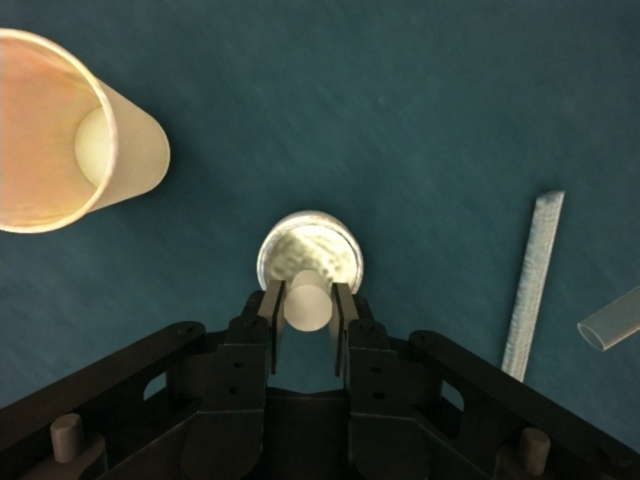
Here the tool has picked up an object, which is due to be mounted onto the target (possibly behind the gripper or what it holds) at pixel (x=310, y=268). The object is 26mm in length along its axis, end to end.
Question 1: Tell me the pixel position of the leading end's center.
(308, 284)
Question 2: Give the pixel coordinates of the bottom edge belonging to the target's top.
(310, 314)
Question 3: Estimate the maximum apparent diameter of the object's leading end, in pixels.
32
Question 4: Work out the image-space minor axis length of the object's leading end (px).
29
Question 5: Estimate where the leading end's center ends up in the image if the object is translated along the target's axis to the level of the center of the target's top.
(307, 268)
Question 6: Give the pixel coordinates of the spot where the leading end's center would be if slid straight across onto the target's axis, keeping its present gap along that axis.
(311, 284)
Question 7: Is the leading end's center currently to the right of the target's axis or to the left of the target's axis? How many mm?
1.5 mm left
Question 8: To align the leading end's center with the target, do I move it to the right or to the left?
Right
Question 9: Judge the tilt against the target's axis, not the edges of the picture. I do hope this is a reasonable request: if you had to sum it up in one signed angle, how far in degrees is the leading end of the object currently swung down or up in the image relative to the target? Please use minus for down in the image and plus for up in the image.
+7°
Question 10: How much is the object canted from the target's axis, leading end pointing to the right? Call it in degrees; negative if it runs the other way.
+1
